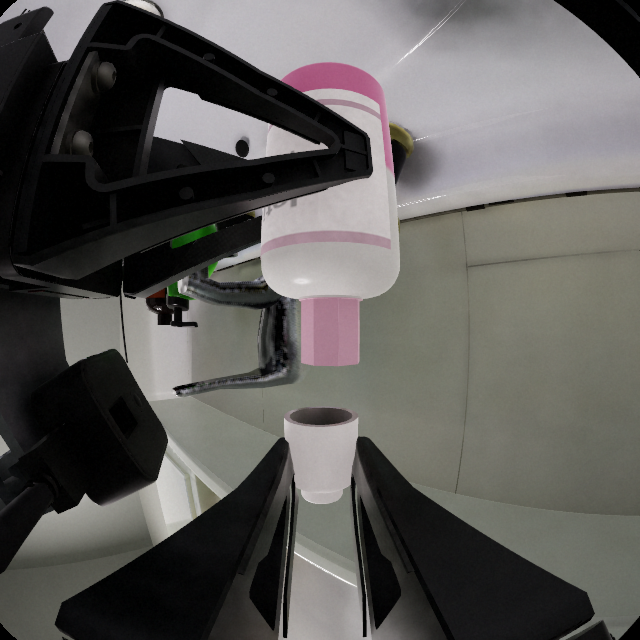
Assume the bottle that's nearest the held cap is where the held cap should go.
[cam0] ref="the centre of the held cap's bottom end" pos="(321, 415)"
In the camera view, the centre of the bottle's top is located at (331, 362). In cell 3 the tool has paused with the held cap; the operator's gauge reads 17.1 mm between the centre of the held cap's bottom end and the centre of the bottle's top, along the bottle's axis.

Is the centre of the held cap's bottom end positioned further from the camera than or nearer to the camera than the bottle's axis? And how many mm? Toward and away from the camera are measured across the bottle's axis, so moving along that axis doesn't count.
Unclear from this view: probably between 4.0 mm nearer and 7.0 mm further. I'd look again from closer, or from another side.
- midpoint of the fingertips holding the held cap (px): (321, 454)
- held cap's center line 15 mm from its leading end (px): (321, 457)
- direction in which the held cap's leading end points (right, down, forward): [-0.01, -1.00, 0.03]
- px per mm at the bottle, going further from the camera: 0.4
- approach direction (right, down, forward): [-0.01, -1.00, 0.02]
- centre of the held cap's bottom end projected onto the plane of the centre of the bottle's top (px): (320, 362)
